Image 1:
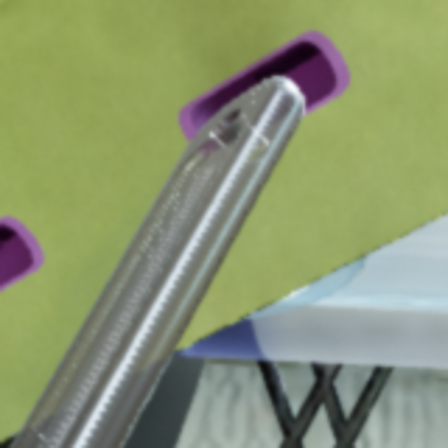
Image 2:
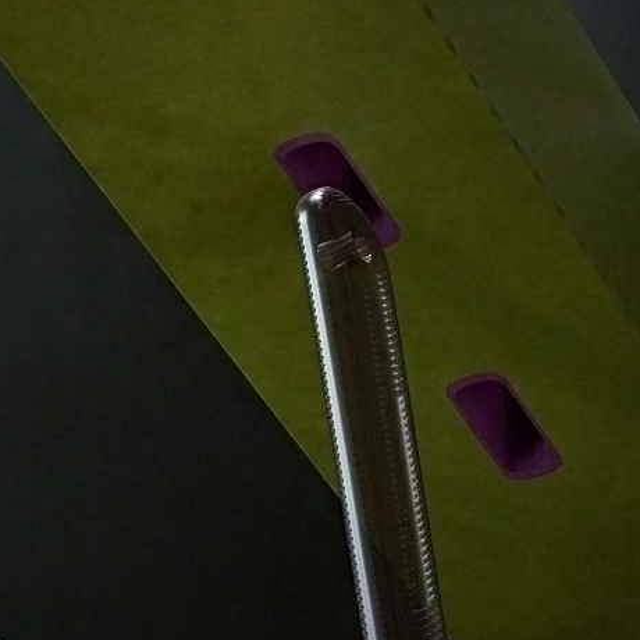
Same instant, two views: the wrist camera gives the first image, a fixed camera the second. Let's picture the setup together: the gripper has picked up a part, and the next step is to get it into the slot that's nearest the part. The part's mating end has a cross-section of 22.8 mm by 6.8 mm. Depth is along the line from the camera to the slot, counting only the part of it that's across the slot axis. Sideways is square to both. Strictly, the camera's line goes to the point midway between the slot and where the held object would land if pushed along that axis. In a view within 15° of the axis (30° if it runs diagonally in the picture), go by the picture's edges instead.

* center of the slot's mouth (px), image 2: [338, 194]
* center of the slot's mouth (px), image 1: [262, 99]
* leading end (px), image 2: [335, 202]
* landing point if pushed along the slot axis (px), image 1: [264, 96]
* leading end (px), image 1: [261, 101]
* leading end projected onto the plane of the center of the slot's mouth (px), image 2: [335, 193]

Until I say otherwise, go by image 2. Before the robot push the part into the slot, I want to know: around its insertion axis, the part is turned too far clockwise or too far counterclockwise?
Too far counterclockwise

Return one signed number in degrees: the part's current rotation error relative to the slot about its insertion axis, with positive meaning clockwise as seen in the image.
-4

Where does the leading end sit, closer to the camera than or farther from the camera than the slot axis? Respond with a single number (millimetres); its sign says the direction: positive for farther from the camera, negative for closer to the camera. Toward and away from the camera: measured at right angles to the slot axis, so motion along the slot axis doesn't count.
-0.3
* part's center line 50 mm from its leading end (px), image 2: [374, 450]

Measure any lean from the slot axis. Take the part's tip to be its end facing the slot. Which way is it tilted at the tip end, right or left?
left

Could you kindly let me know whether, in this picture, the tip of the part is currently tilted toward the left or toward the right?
The tip is tilted toward the left.
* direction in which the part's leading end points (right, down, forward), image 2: [-0.09, -0.81, 0.58]
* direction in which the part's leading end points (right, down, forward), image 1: [0.33, -0.69, 0.64]
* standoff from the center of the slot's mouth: 2.1 mm

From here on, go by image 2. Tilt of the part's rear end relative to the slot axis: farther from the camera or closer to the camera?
farther

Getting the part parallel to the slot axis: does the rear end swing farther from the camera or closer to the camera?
closer
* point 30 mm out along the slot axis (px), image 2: [333, 328]
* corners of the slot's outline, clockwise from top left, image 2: [276, 154], [329, 136], [398, 234], [346, 250]
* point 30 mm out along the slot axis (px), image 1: [216, 179]
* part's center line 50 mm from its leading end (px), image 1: [150, 291]

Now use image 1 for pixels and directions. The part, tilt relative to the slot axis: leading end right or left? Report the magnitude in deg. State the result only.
0 degrees

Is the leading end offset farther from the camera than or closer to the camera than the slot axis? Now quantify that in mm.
closer, 0.5 mm
